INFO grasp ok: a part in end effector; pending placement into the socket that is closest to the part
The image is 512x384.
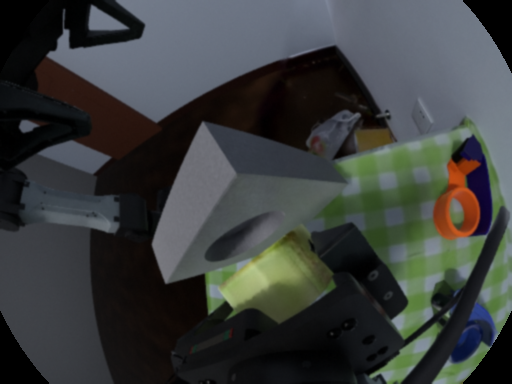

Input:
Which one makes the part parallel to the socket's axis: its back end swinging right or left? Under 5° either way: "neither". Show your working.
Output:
Leading end at (261, 257)
30 mm back along its center line: (284, 286)
If it were straight, that would be at (281, 289)
The difference has a component of 4.6 px right
At about 1.3 px/mm, that's 4.6 / 1.3 = 3.5 mm
Its back end leans asin(3.5 / 30) = 7° that way, so its leading end points left
Final answer: left
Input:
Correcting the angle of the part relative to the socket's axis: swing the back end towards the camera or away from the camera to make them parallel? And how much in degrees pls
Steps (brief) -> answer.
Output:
If it were straight, the part would be seen about 81° from end-on
It's seen about 87° from end-on
Its back end leans 87 - 81 = 6° away from the camera, so its leading end points towards the camera
Final answer: 6° towards
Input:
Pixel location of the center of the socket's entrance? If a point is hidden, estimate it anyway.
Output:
(246, 239)
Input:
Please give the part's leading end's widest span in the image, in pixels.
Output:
106
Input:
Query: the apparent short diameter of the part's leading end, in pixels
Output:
5
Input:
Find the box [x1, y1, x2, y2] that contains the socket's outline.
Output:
[204, 210, 284, 261]
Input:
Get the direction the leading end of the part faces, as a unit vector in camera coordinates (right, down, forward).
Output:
[-0.61, -0.73, 0.32]
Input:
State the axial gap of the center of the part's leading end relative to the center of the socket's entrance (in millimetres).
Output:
26.1
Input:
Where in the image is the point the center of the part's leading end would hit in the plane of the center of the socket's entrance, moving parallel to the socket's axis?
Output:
(245, 230)
